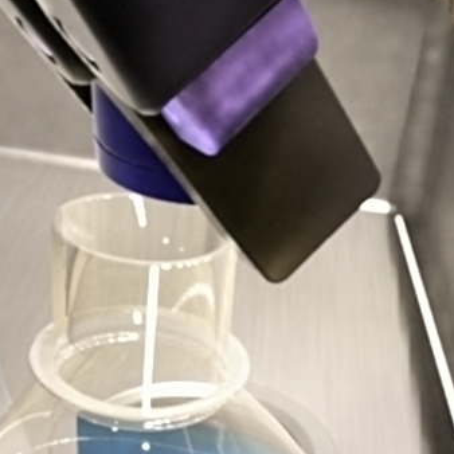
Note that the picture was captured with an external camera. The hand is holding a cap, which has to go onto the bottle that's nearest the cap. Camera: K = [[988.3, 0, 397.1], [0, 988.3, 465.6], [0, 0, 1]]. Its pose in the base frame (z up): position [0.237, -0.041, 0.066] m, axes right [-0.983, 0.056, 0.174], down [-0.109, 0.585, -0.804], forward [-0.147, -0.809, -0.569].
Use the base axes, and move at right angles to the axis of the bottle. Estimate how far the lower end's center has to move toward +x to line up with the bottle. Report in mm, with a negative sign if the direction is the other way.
7.0
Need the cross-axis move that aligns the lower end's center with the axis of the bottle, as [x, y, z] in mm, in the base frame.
[7.0, 7.5, 0.0]
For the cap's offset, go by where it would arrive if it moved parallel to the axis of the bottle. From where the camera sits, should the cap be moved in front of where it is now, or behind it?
in front
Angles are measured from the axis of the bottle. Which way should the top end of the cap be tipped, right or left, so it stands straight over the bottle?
It should be tipped right.
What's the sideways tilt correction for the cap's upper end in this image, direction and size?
Right, 5°
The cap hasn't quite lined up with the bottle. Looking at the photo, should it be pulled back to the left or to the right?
It should be pulled back to the left.
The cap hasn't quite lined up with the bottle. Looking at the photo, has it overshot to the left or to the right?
It has overshot to the right.
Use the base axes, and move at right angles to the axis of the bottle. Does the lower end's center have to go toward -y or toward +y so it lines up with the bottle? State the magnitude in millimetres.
7.5 mm +y
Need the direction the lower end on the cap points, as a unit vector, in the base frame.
[-0.08, -0.06, -1.00]
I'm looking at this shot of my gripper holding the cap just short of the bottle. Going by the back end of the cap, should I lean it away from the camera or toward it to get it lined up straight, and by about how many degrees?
Away from the camera, 3°
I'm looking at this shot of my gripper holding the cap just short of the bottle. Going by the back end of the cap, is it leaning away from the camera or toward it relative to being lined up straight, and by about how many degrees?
Toward the camera, 3°
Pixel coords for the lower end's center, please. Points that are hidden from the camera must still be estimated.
(206, 161)
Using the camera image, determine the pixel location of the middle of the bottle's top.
(146, 227)
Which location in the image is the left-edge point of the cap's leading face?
(97, 157)
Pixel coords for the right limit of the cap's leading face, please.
(311, 165)
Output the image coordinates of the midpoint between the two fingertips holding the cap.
(256, 179)
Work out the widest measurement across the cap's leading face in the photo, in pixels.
215
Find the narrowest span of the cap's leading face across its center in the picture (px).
85
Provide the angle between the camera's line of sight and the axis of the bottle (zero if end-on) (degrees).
67
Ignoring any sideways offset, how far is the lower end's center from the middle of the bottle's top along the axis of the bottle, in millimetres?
7.9 mm
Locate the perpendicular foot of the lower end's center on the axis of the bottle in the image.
(148, 172)
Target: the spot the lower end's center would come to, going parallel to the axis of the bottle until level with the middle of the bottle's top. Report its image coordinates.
(203, 214)
